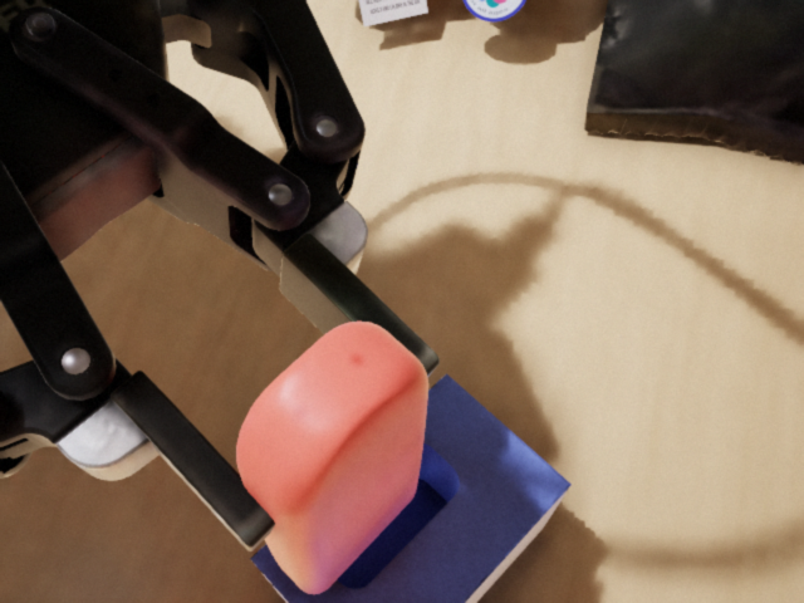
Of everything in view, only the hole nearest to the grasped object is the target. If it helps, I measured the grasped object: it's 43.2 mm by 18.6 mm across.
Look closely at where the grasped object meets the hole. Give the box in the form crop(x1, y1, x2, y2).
crop(100, 143, 560, 603)
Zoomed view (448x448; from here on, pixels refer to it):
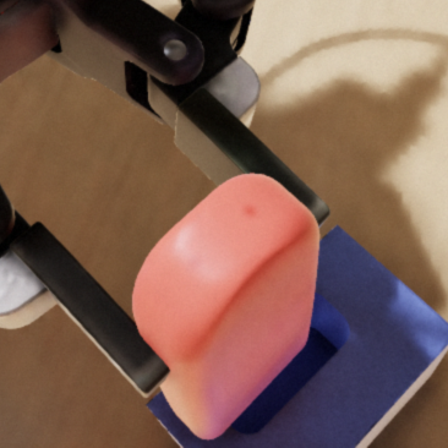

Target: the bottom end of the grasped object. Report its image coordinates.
(240, 366)

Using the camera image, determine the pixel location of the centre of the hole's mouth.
(279, 359)

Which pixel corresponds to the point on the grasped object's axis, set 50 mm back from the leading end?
(236, 325)

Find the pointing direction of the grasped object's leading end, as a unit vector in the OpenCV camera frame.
[-0.04, 0.44, 0.90]

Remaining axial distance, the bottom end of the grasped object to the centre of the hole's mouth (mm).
Hard to tell from nearly end-on: probably 0 to 9 mm. A side view would help.

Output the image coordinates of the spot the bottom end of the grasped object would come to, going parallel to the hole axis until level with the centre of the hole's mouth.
(241, 369)

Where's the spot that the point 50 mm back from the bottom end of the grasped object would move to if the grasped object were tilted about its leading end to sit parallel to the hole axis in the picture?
(227, 311)

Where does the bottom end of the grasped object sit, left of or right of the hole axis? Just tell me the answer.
left

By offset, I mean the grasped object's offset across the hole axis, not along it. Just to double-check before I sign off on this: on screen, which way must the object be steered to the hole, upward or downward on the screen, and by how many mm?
Upward, 3 mm

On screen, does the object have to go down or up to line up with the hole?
Up

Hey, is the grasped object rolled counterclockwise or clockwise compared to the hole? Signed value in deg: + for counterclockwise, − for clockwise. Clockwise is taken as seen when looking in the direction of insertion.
+1

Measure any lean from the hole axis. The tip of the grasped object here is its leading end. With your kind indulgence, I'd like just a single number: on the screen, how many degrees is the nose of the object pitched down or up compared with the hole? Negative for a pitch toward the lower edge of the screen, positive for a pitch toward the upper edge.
+4°
